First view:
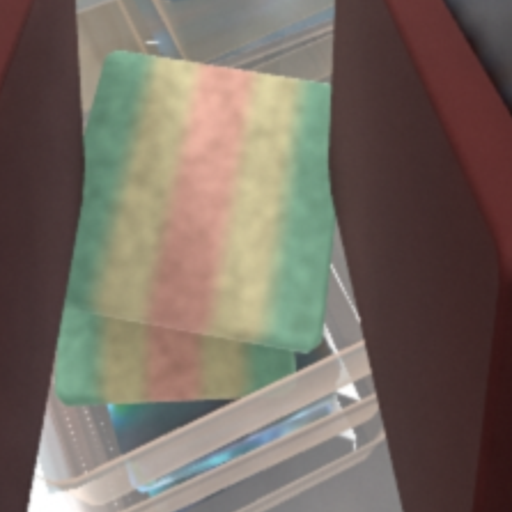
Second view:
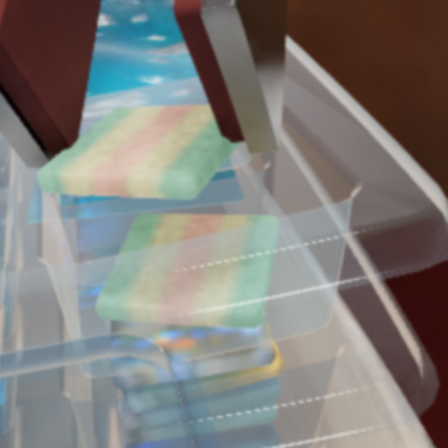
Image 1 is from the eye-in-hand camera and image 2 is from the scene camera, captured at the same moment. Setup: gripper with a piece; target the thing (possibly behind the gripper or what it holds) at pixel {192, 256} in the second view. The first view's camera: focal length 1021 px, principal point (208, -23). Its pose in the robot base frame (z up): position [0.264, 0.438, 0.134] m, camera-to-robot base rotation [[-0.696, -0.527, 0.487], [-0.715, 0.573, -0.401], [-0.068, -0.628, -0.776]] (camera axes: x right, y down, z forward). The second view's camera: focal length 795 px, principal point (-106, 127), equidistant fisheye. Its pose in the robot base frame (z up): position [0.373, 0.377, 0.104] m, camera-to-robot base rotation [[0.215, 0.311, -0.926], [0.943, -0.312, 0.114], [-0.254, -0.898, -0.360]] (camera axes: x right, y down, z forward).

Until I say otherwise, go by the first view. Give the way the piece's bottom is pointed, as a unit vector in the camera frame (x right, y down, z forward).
[-0.01, 0.58, 0.82]
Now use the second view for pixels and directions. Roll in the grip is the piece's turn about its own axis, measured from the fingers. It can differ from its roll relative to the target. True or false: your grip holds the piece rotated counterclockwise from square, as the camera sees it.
False
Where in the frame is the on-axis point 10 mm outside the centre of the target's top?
(186, 189)
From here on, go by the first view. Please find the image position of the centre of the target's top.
(173, 270)
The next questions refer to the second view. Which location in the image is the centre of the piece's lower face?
(152, 158)
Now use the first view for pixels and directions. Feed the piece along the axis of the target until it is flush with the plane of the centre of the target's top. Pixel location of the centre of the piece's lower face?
(215, 269)
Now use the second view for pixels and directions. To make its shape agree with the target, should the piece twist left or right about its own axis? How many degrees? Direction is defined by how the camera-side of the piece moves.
Right, 12°
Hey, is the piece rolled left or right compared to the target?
Left
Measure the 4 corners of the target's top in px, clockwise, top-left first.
(136, 210), (280, 212), (261, 313), (91, 303)
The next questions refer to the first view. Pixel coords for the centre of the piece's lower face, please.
(204, 197)
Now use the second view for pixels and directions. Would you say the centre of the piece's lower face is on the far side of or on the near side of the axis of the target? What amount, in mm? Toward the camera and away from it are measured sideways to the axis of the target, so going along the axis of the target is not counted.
Far side, 1 mm
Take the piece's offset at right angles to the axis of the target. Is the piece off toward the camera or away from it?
away
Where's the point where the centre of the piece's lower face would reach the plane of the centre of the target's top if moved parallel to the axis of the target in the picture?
(164, 254)
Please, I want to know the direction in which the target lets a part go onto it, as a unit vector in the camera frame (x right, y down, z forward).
[0.25, 0.90, 0.36]
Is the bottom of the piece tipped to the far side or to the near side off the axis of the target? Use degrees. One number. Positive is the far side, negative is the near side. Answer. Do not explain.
-5
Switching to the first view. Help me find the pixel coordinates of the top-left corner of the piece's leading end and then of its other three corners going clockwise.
(109, 62), (347, 100), (318, 358), (43, 307)
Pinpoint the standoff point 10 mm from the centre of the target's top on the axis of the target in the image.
(161, 222)
